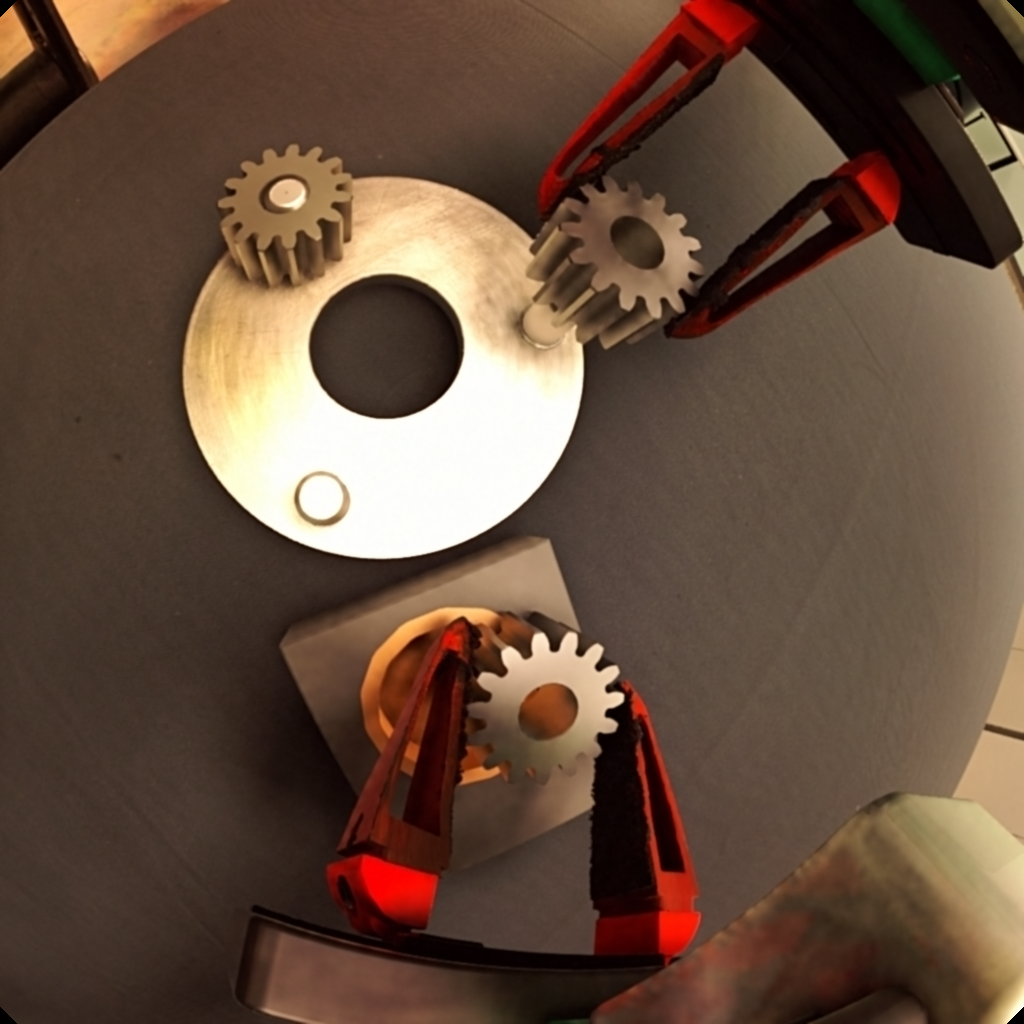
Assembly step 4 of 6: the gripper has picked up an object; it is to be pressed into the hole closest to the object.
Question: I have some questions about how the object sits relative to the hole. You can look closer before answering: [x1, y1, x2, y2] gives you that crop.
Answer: [310, 470, 700, 860]
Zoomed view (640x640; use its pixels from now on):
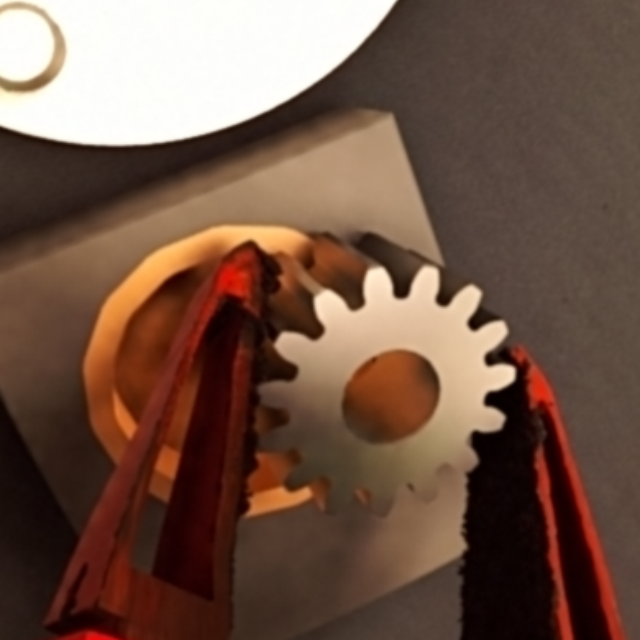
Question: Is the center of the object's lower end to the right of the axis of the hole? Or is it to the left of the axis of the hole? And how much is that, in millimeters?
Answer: right, 16.4 mm
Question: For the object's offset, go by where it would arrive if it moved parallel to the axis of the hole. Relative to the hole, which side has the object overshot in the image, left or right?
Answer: Right
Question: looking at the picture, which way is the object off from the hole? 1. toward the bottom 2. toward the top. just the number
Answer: 2
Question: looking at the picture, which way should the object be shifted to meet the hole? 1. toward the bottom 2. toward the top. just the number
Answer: 1
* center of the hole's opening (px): (245, 380)
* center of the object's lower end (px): (339, 345)
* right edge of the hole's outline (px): (373, 367)
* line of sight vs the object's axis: 27°
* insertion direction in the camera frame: [-0.30, 0.01, 0.95]
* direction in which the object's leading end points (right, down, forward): [-0.30, 0.00, 0.95]
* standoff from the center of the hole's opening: 2.4 mm
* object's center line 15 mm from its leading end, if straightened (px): (368, 374)
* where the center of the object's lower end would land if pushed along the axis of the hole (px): (335, 341)
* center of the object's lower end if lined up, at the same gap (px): (248, 385)
